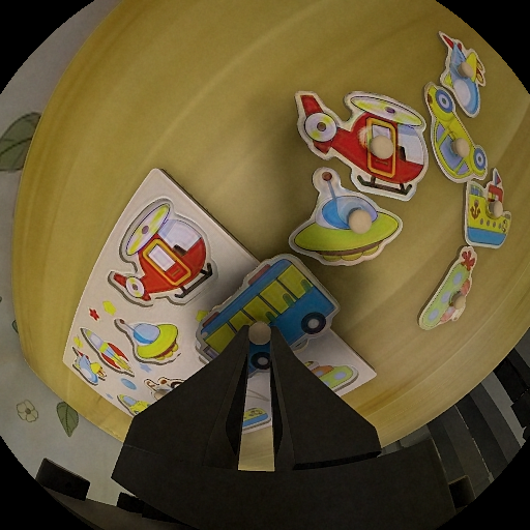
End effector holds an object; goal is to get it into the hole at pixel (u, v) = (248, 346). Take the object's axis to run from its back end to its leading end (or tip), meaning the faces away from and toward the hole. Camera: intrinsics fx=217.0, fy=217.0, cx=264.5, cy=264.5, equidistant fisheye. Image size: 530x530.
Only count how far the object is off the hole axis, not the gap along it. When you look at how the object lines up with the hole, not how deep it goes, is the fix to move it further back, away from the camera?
Yes
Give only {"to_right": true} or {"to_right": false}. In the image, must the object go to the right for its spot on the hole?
{"to_right": false}
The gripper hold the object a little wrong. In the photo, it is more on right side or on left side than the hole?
Right side
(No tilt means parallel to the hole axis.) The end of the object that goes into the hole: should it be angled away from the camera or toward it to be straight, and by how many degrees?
Toward the camera, 9°
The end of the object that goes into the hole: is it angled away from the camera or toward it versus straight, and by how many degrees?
Away from the camera, 9°
